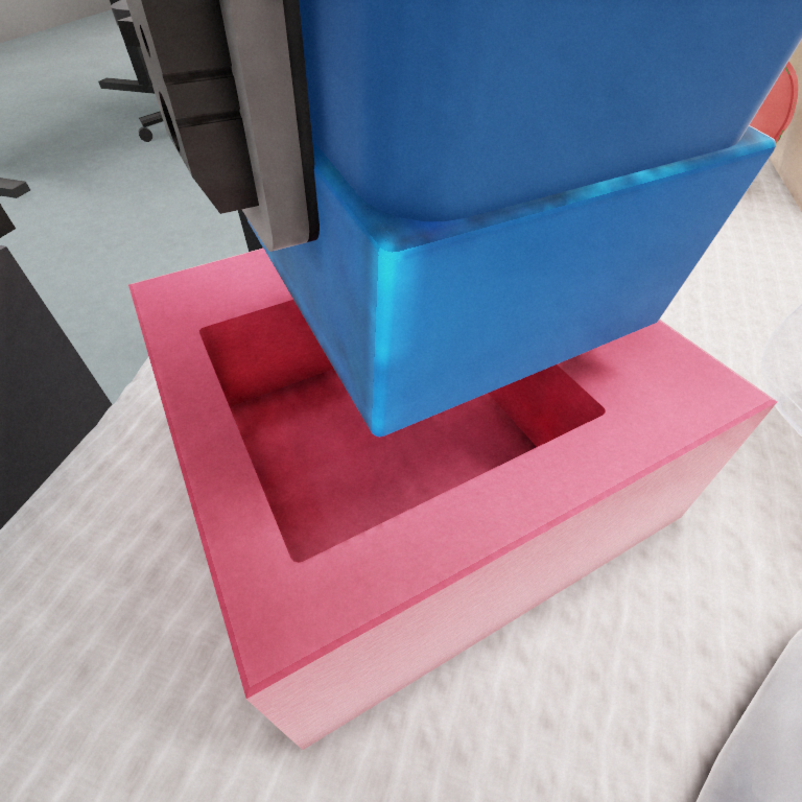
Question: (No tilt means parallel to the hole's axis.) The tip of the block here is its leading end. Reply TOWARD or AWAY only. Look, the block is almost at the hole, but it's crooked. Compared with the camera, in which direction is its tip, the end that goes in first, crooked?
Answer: AWAY
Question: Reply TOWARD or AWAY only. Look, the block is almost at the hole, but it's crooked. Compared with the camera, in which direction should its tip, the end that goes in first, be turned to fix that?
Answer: TOWARD
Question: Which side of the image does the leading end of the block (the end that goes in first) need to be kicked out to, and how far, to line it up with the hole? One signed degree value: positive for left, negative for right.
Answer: -5°
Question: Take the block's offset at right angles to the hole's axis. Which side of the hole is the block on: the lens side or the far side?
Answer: the far side
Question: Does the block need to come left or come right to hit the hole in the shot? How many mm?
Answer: Left, 12.4 mm
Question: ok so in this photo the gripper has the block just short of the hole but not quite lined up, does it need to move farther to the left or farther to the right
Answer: farther to the left
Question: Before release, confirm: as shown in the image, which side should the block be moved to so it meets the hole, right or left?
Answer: Left
